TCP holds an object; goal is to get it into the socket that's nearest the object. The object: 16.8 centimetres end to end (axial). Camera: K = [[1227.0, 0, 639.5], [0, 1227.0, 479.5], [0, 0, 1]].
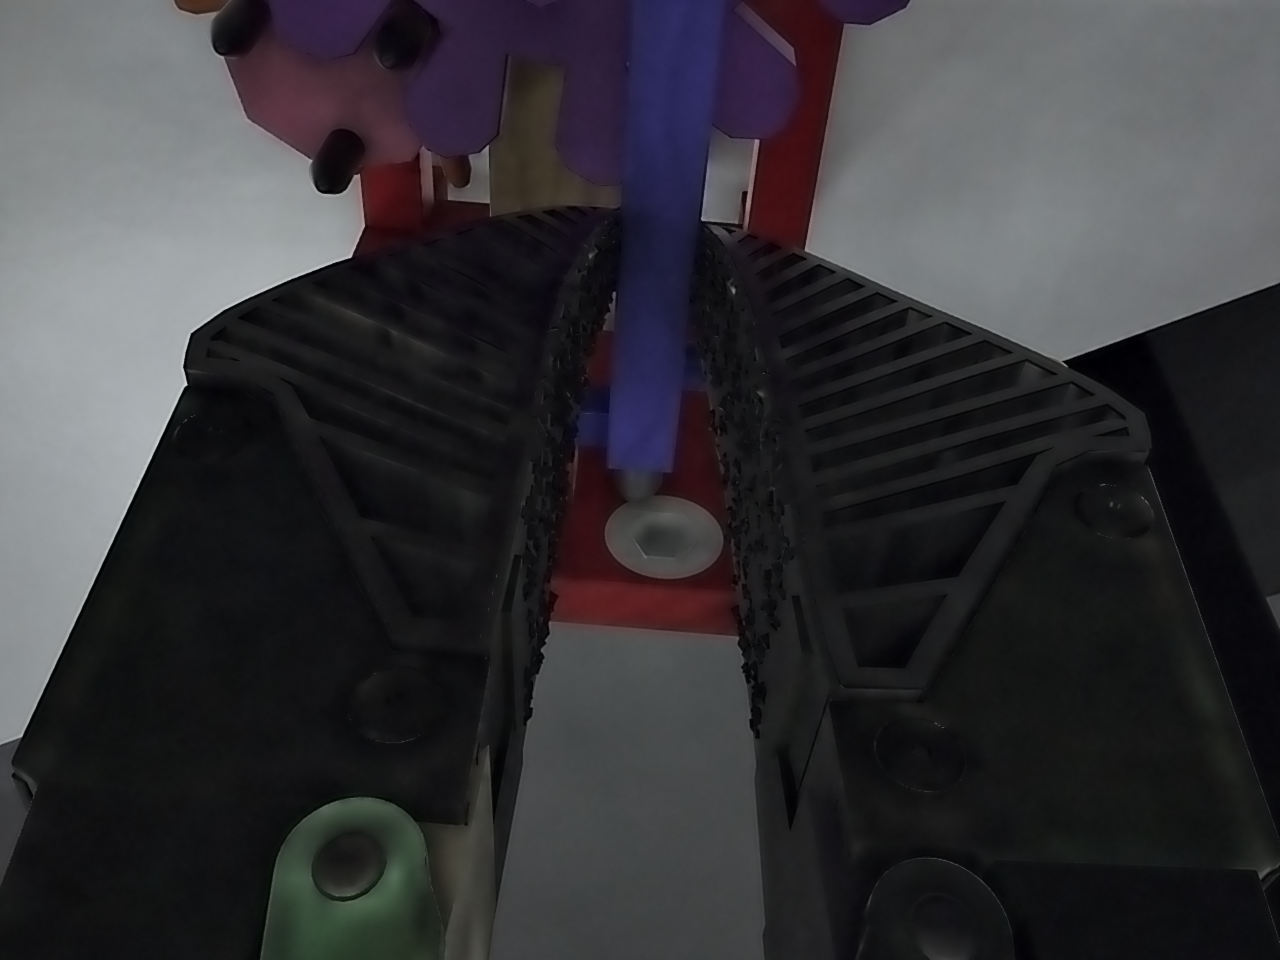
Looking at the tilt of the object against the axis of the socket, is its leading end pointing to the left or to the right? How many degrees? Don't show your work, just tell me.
0.0°

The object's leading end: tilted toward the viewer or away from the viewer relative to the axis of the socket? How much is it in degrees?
5.4° away

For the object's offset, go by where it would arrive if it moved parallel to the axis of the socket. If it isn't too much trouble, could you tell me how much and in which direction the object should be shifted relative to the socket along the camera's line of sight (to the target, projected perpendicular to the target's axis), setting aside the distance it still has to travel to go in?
4.3 mm toward the camera

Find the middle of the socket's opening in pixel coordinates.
x=663, y=537

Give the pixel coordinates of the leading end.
x=636, y=492

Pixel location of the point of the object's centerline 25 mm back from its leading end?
x=649, y=342

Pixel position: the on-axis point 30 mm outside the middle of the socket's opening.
x=684, y=342

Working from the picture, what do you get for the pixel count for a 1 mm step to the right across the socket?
7.9

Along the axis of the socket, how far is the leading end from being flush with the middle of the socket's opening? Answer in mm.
3.3 mm

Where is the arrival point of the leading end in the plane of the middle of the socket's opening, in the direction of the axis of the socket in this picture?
x=635, y=511
